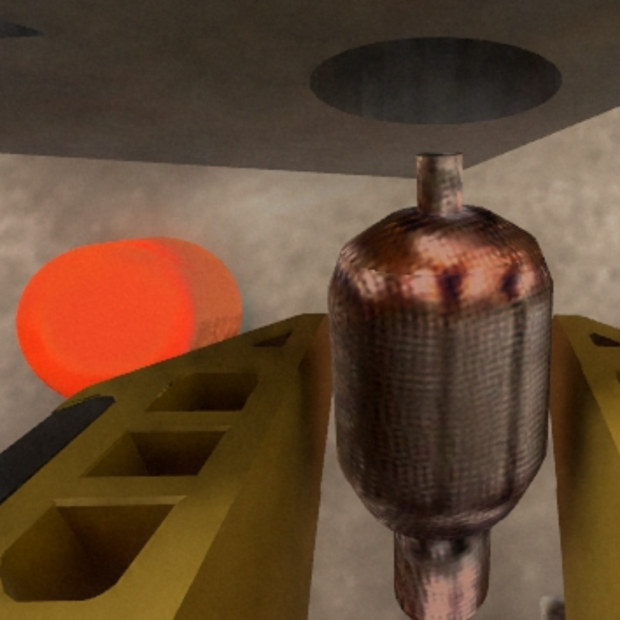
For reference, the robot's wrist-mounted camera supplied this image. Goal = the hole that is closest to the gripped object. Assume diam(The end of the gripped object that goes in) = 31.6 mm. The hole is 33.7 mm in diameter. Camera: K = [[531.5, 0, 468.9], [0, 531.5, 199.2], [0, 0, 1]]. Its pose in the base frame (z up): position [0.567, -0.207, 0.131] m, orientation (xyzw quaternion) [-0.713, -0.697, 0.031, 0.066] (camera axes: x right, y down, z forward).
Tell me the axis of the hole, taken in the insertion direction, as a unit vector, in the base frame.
[-1.00, 0.00, 0.00]

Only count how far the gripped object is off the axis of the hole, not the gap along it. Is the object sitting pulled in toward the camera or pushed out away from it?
Pushed out away from the camera, 7 mm.

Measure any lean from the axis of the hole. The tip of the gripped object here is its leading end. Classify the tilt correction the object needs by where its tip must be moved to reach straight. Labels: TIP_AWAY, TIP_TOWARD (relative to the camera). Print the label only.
TIP_AWAY

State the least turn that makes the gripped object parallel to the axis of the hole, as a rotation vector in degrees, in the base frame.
[0, -20, 1]

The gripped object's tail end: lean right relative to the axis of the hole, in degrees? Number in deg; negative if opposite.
-0.8

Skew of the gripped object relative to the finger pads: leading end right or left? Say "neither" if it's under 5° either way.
neither

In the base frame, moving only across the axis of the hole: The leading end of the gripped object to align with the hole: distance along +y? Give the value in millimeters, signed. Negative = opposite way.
0
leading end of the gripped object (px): (439, 153)
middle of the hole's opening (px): (437, 90)
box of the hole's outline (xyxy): [309, 37, 562, 124]
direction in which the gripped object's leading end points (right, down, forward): [0.01, -0.98, -0.21]
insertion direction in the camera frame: [-0.03, -0.99, 0.14]
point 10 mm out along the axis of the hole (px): (438, 162)
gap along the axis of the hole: 7 mm
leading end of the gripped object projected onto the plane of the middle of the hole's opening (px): (438, 106)
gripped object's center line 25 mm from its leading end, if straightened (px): (442, 325)
